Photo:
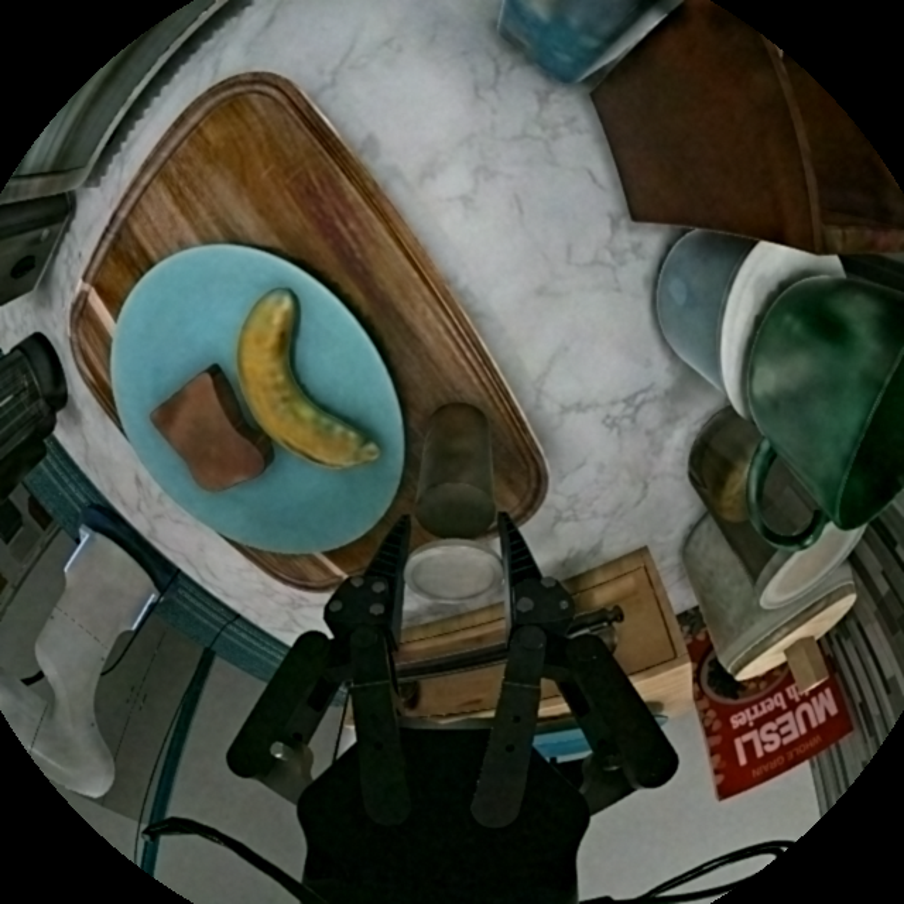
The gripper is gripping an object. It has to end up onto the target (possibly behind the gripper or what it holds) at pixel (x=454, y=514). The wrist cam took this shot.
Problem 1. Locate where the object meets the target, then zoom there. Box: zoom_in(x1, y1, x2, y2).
zoom_in(360, 430, 560, 630)
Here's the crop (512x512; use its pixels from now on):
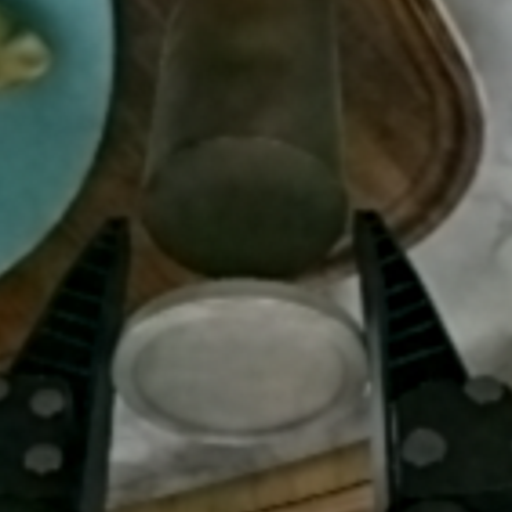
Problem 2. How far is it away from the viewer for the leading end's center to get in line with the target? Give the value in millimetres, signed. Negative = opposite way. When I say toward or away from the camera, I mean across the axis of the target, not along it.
-4.6
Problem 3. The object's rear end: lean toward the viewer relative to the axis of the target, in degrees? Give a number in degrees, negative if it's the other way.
0
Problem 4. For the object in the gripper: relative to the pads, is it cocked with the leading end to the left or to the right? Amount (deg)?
Can't tell exactly from this view: probably between 18 degrees left and 10 degrees right. I'd look again from closer, or from another side.
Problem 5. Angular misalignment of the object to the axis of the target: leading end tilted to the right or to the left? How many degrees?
Left, 1 degree
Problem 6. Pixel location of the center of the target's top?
(243, 217)
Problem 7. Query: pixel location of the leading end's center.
(241, 358)
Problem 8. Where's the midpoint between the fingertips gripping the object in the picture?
(241, 226)
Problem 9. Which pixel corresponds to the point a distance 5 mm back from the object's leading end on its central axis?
(241, 382)
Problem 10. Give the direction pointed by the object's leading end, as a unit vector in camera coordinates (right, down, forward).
[0.01, -0.58, 0.82]
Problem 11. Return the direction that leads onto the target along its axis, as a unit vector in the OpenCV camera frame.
[0.03, -0.57, 0.82]
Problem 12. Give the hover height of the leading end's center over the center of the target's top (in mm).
29.2 mm
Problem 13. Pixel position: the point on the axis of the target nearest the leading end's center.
(238, 341)
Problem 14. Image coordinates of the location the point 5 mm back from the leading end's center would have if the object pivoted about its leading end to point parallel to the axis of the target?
(240, 382)
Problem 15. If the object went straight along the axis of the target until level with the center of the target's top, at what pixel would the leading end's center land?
(245, 234)
